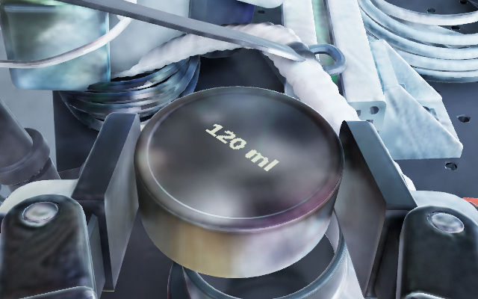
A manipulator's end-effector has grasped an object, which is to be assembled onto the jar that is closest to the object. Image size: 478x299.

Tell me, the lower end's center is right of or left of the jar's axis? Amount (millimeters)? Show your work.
Lower end at [236, 195], jar at [262, 228]
Gap along the axis ≈ 13.3 mm
Pushed straight on, it lands at [241, 228]
Its miss has a component of 20.9 px left
Scale that way ≈ 3.72 px/mm
Offset = 20.9 / 3.72 = 5.6 mm
=> left, 5.6 mm
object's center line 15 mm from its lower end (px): [240, 150]
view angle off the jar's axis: 38 degrees
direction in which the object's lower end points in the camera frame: [-0.06, 0.75, 0.66]
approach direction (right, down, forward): [0.08, 0.74, 0.67]
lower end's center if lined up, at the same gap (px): [259, 194]
